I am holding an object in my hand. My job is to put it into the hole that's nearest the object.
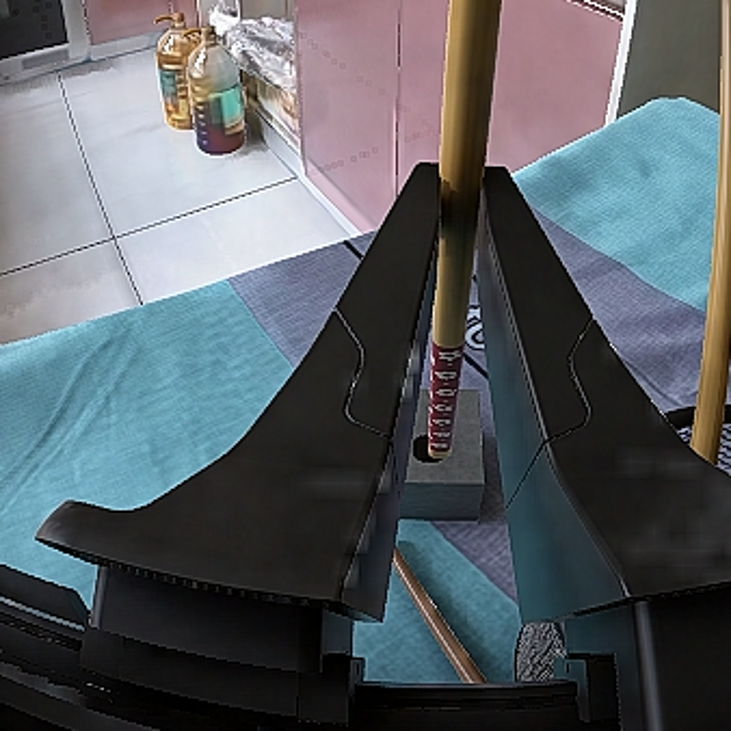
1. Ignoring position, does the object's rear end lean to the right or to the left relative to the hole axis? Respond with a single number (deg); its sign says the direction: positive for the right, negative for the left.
0

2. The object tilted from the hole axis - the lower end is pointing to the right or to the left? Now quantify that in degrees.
0°

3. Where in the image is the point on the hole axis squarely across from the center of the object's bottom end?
[429, 435]

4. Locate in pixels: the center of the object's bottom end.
[439, 449]

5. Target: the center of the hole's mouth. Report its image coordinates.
[428, 448]

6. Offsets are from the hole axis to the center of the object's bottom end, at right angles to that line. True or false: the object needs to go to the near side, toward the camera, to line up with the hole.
False

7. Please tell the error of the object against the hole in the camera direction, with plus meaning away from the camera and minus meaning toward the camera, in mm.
-5 mm

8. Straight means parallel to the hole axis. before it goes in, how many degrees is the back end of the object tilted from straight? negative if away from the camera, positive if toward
+12°

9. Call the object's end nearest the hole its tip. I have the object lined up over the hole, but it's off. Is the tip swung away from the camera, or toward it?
Away from the camera.

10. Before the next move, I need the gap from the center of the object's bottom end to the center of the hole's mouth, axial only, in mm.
9 mm

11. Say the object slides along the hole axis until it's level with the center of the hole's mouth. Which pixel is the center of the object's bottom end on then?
[438, 462]

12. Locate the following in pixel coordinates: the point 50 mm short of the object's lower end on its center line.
[444, 392]

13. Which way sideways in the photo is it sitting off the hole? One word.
right

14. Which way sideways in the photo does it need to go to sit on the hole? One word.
left

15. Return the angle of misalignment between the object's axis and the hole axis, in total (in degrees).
12°
